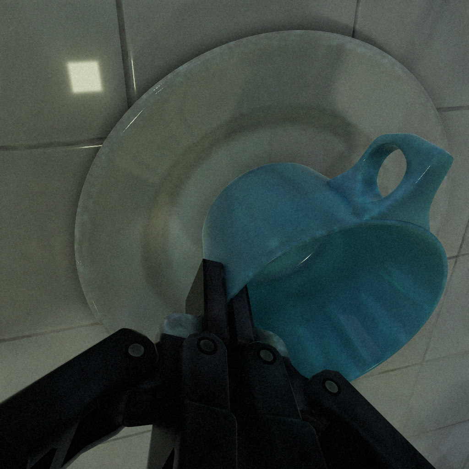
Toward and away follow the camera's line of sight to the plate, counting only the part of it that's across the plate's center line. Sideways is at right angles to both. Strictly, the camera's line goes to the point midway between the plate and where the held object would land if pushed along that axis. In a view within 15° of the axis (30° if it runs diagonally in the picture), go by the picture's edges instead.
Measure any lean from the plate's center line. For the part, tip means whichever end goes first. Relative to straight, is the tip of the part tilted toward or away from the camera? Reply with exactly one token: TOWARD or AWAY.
TOWARD

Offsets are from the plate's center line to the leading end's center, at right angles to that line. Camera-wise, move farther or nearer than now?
Farther

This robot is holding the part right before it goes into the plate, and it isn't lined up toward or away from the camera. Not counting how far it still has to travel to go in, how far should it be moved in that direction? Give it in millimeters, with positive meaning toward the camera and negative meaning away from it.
-26 mm
